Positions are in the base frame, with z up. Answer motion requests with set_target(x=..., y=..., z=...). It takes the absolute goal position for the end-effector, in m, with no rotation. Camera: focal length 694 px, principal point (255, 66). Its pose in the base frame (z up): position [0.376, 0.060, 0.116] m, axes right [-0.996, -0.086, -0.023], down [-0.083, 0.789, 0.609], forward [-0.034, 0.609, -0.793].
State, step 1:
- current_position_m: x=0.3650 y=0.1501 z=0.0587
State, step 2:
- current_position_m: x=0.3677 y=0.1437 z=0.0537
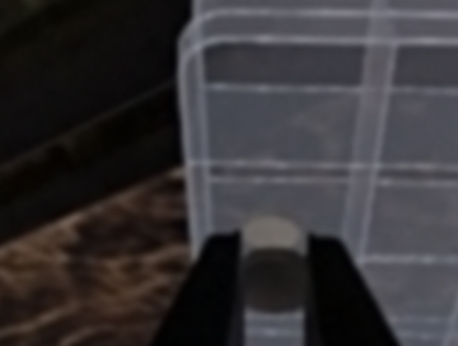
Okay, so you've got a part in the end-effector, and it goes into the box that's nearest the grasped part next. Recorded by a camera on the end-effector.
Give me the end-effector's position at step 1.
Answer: x=0.3650 y=0.1501 z=0.0587
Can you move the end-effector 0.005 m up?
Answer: set_target(x=0.3677, y=0.1437, z=0.0587)
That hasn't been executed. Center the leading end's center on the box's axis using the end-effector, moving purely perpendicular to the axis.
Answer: set_target(x=0.3660, y=0.1520, z=0.0537)
